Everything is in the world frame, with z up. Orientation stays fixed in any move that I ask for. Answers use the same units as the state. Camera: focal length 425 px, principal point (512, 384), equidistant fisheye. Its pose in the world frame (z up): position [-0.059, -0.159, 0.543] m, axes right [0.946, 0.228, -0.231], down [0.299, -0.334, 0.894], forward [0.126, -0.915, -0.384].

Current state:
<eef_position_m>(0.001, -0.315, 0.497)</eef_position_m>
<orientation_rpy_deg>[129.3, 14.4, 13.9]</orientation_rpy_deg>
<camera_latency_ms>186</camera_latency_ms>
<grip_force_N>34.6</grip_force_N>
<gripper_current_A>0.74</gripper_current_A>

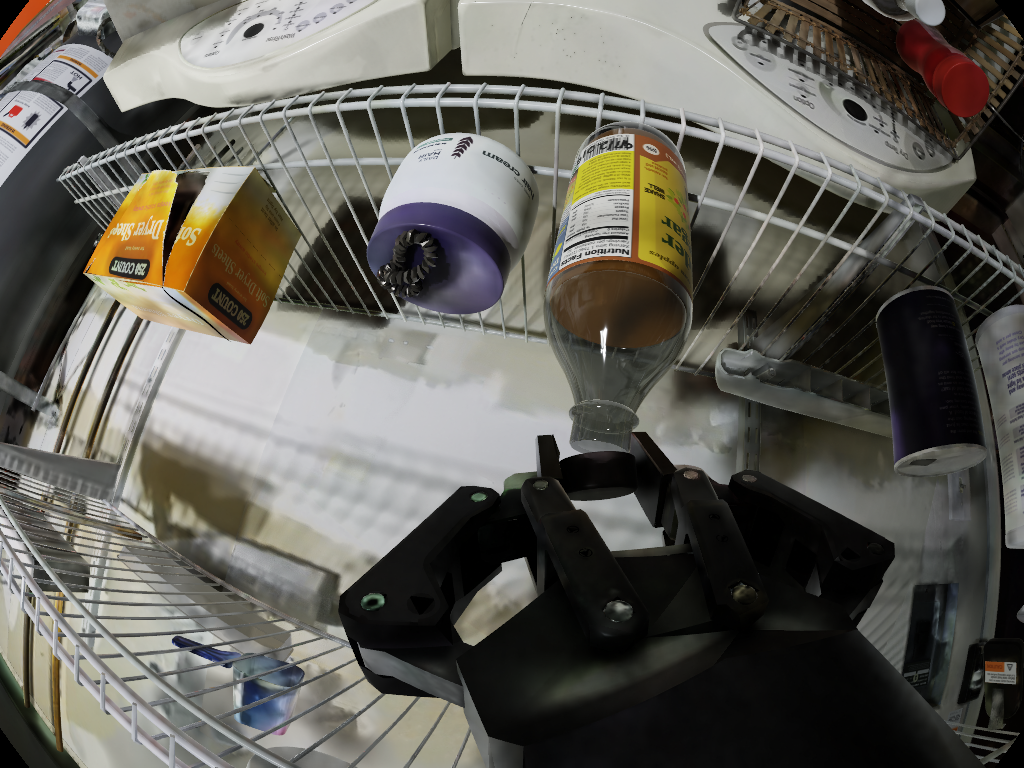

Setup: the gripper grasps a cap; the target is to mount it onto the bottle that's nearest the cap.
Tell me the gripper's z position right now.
0.497
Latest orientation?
[129.3, 14.4, 13.9]
